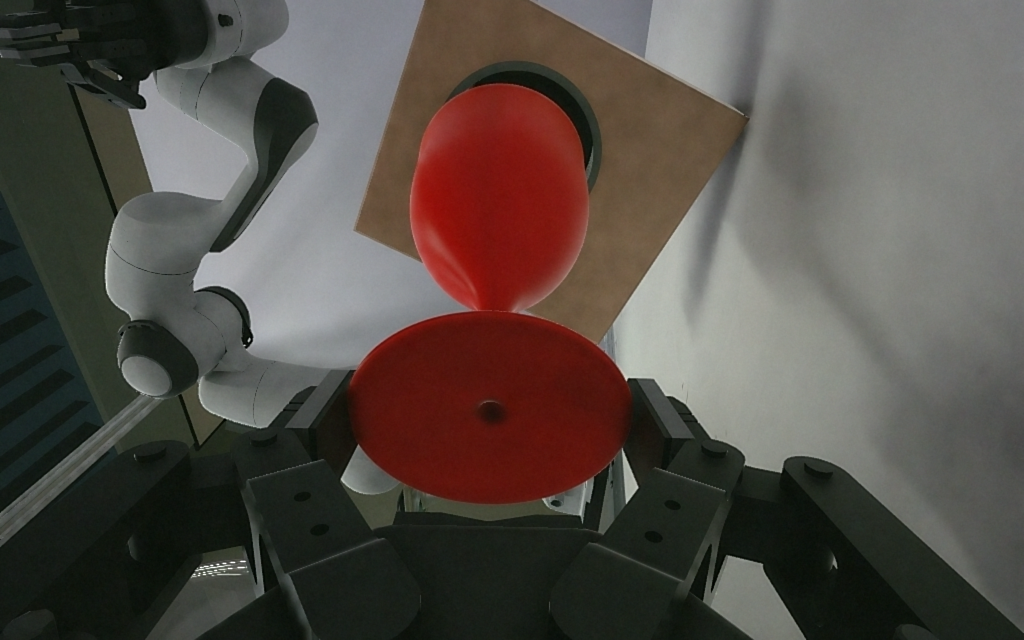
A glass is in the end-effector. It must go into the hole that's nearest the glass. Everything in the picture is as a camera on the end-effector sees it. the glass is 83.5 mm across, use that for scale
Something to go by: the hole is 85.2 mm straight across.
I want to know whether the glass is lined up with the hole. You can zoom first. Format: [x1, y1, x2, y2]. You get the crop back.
[160, 0, 720, 560]
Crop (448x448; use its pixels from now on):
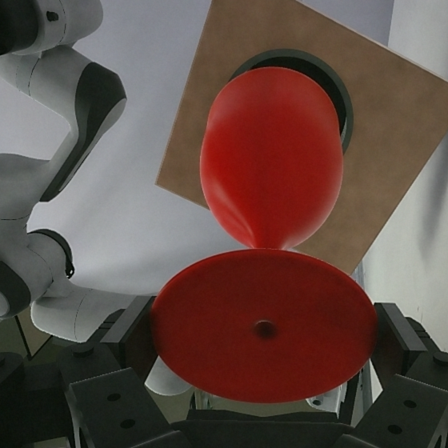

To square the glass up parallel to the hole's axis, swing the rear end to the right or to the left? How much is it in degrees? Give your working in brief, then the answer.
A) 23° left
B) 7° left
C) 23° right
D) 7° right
Leading end at (273, 135)
50 mm back along its center line: (271, 173)
If it were straight, that would be at (259, 159)
The difference has a component of 11.1 px to the right
At about 1.83 px/mm, that's 11.1 / 1.83 = 6.1 mm
Its rear end leans asin(6.1 / 50) = 7° that way, so its leading end points to the left
Final answer: B

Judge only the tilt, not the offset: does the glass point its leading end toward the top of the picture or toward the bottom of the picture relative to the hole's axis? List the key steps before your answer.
Leading end at (273, 135)
50 mm back along its center line: (271, 173)
If it were straight, that would be at (259, 159)
The difference has a component of 13.5 px toward the bottom of the picture
At about 1.79 px/mm, that's 13.5 / 1.79 = 7.5 mm
Its rear end leans asin(7.5 / 50) = 9° that way, so its leading end points toward the top of the picture
Final answer: up

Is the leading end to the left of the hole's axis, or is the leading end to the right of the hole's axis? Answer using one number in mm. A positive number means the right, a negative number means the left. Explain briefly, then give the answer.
Leading end at (273, 135), hole at (285, 123)
Gap along the axis ≈ 32.1 mm
Pushed straight in, it lands at (279, 123)
Its miss has a component of 5.3 px to the left
Scale that way ≈ 1.42 px/mm
Offset = 5.3 / 1.42 = 3.7 mm
Final answer: -3.7
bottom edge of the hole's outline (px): (284, 181)
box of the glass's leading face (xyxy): [207, 67, 338, 192]
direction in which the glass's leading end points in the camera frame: [0.00, -0.63, 0.78]
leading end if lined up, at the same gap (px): (279, 135)
